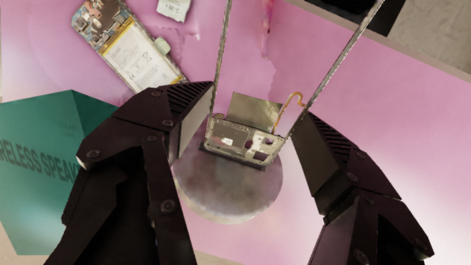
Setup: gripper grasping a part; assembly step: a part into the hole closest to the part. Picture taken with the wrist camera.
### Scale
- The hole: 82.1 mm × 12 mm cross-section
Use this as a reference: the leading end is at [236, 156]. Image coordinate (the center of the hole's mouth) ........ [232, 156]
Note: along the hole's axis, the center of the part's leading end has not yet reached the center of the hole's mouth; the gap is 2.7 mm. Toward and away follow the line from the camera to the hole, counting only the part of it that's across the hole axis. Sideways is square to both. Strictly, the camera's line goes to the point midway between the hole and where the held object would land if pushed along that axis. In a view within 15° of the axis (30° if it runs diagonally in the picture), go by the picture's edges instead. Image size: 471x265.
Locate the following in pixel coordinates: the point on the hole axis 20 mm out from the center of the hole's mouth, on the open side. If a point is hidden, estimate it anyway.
[237, 146]

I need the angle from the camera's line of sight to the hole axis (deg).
35.4°

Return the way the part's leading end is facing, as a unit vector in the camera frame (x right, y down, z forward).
[-0.24, 0.70, 0.68]

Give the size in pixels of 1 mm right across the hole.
0.9

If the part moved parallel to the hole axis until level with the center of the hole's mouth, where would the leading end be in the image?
[235, 158]

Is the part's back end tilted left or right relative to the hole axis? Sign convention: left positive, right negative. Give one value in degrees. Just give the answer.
4.3

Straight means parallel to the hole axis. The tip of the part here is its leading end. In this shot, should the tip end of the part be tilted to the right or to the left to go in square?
It should be tilted to the left.

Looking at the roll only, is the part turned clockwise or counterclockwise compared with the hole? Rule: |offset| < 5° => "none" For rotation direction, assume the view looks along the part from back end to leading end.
none

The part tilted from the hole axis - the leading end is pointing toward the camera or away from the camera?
Toward
